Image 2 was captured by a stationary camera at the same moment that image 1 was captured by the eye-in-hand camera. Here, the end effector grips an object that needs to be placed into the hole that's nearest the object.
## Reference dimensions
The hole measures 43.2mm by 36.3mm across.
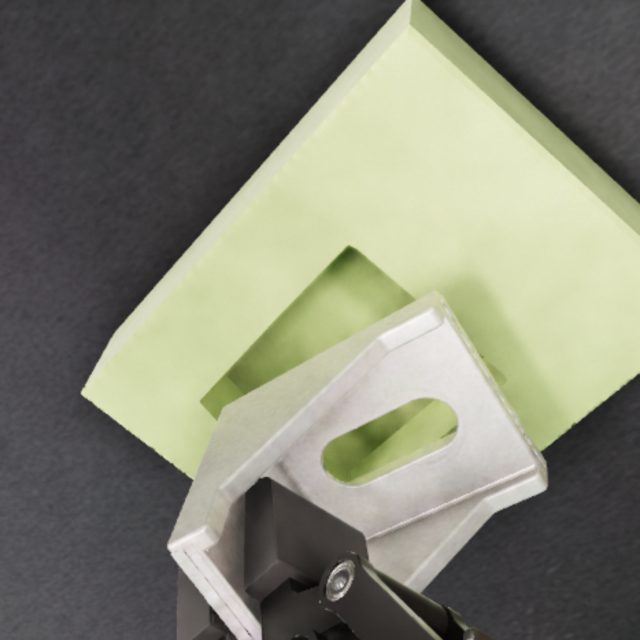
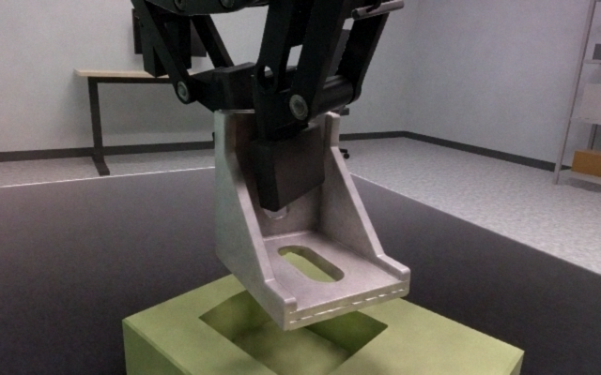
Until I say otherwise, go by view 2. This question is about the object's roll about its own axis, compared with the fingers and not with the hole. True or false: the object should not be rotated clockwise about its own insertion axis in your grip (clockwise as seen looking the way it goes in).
True

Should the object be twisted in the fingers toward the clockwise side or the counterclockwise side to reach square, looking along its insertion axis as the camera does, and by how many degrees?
the counterclockwise side, 16 degrees

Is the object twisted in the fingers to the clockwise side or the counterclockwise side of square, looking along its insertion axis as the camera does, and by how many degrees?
the clockwise side, 16 degrees

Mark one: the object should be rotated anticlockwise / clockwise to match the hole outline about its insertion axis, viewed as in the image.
anticlockwise

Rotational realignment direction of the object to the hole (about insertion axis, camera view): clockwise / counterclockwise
counterclockwise

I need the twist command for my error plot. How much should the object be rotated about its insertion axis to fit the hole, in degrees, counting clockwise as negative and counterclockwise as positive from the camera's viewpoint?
16°

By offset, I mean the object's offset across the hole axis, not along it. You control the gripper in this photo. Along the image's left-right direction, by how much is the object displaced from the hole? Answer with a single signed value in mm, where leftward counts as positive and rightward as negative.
-3.1 mm

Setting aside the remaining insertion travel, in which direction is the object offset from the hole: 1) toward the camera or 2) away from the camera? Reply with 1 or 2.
1

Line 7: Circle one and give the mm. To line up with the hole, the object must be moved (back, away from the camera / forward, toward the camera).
Back, away from the camera, 6.7 mm

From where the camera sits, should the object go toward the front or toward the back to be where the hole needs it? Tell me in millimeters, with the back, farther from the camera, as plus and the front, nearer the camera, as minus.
+6.7 mm
